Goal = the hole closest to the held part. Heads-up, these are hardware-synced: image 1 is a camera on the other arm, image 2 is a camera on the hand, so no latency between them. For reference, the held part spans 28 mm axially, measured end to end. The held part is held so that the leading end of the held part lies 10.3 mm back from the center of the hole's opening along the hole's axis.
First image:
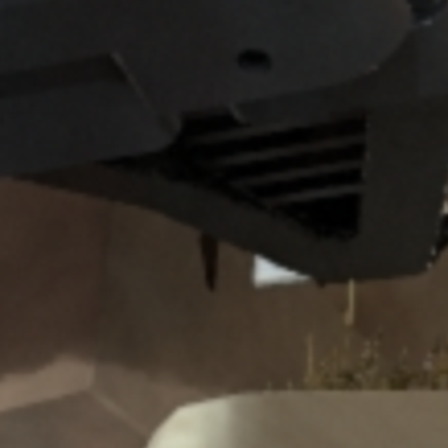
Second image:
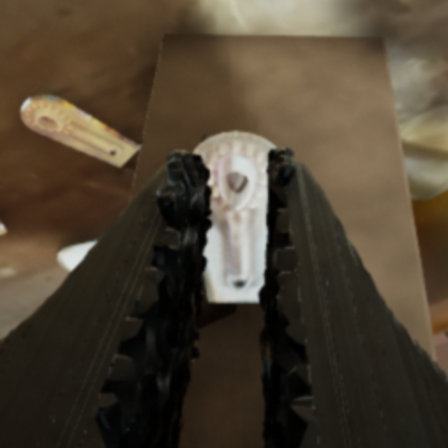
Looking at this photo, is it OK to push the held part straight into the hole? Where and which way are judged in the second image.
Not yet. Tilt the held part's rear end 6° towards the camera, pivoting on its leading end. Move the held part 7.5 mm left and 5.1 mm away from the camera. Then guide it straight in.
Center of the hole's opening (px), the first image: (208, 242)
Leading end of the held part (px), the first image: (255, 258)
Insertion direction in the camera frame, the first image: [-0.93, 0.23, 0.29]
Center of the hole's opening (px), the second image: (185, 315)
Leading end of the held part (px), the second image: (240, 299)
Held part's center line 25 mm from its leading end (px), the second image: (236, 154)
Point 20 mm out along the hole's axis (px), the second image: (178, 225)
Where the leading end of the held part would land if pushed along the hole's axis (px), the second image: (240, 344)
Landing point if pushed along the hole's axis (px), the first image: (189, 276)
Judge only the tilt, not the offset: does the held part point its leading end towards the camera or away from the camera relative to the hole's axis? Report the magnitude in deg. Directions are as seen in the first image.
Towards, 5°
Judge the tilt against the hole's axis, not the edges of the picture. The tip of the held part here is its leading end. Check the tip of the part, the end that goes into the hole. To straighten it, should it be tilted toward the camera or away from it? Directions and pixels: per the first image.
Away from it
